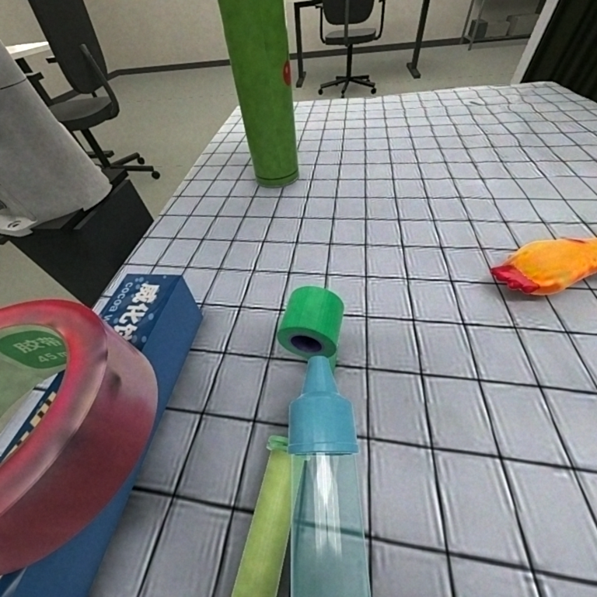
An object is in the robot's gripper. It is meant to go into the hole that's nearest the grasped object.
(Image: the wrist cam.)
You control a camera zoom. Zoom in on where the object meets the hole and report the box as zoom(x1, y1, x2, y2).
zoom(230, 300, 410, 480)
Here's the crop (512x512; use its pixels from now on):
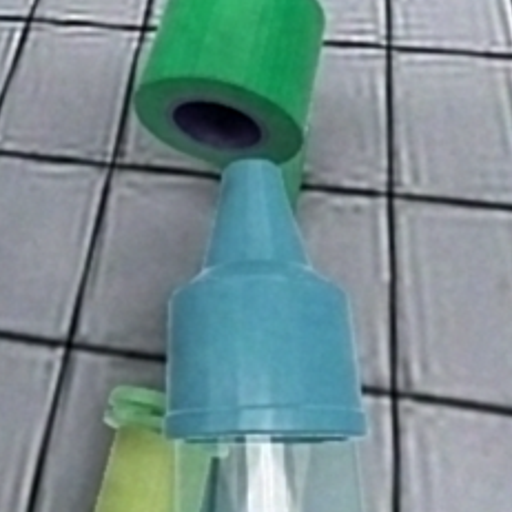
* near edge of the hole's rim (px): [220, 103]
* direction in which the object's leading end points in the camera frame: [-0.01, -0.84, 0.54]
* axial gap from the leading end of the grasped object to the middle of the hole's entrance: 10 mm
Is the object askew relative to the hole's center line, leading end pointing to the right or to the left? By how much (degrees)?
15.0° left
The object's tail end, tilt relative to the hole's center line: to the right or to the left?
right
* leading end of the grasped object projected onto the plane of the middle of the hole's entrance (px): [260, 124]
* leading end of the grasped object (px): [251, 167]
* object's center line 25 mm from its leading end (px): [257, 297]
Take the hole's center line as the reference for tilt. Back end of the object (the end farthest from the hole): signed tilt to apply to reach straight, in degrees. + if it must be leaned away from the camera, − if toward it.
-4.0°
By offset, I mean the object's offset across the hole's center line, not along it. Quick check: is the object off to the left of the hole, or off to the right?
It's off to the right.
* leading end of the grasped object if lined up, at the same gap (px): [205, 167]
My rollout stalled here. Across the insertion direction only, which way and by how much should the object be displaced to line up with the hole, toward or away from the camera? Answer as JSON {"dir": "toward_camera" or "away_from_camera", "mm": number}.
{"dir": "away_from_camera", "mm": 5}
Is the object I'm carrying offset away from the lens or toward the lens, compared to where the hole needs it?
It's offset toward the lens.
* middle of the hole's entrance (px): [216, 125]
